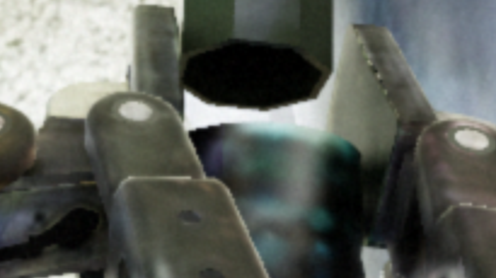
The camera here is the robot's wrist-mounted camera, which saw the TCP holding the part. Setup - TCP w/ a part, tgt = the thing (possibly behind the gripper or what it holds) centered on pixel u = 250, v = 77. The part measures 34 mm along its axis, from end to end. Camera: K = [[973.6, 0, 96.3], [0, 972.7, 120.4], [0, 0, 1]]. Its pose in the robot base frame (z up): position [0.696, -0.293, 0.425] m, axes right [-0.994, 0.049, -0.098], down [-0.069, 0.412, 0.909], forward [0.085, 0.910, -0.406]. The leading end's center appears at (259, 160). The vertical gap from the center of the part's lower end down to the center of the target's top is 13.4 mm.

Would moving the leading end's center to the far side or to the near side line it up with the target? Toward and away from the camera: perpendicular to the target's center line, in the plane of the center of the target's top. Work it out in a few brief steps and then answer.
Leading end at (259, 160), target at (250, 77)
Gap along the axis ≈ 13.4 mm
Pushed straight on, it lands at (262, 84)
Its miss has a component of 6.3 px to the far side
Scale that way ≈ 2.8 px/mm
Offset = 6.3 / 2.8 = 2.2 mm
Final answer: near side
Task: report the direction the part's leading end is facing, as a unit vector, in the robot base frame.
[0.02, -0.01, -1.00]
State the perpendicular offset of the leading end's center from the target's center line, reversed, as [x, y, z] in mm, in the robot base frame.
[2.0, -2.1, 0.0]
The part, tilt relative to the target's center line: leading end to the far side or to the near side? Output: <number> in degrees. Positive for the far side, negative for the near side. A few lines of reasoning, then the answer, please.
If it were straight, the part would be seen about 68° from end-on
It's seen about 69° from end-on
Its back end leans 69 - 68 = 1° to the far side, so its leading end points to the near side
Final answer: -1
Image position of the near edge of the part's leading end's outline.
(261, 120)
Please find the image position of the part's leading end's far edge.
(258, 193)
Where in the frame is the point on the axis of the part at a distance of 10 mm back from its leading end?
(258, 221)
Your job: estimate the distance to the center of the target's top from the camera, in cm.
15.8 cm
